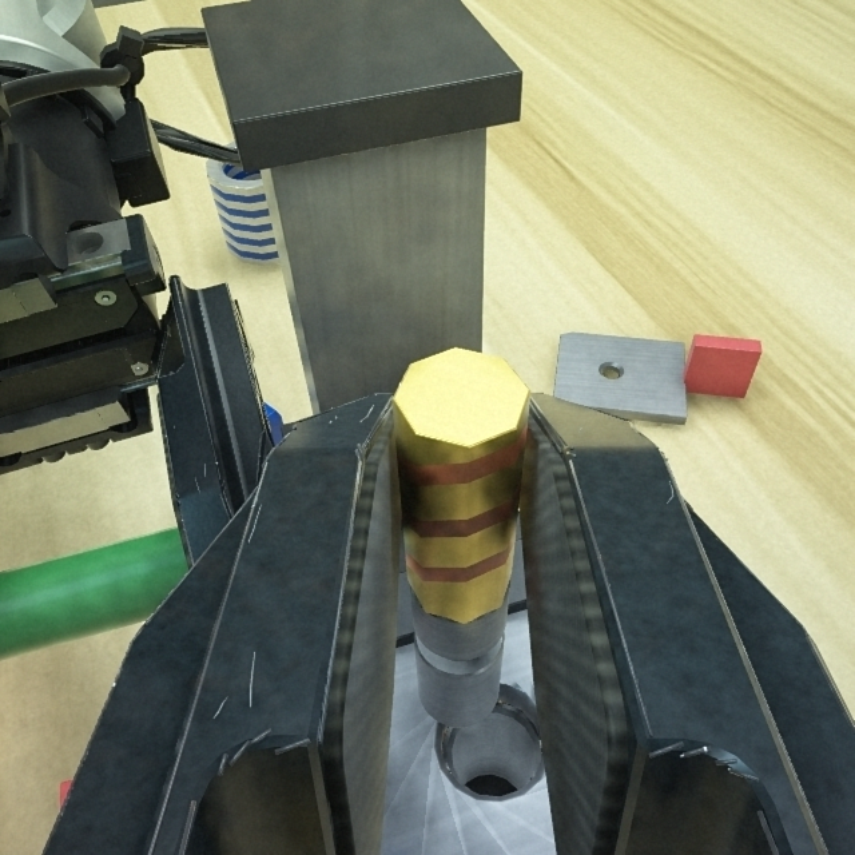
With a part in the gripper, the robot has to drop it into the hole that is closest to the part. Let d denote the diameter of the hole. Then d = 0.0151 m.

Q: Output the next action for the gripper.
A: Move the part 5.2 mm right and 5.8 mm to the near side. Then guide it straight in.
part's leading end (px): (458, 694)
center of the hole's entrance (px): (492, 739)
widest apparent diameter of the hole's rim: 114 px
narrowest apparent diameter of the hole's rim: 108 px
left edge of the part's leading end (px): (422, 693)
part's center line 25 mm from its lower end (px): (459, 615)
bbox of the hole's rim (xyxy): [437, 686, 547, 797]
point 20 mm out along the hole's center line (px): (496, 682)
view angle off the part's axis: 22.4°
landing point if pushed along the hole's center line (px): (458, 699)
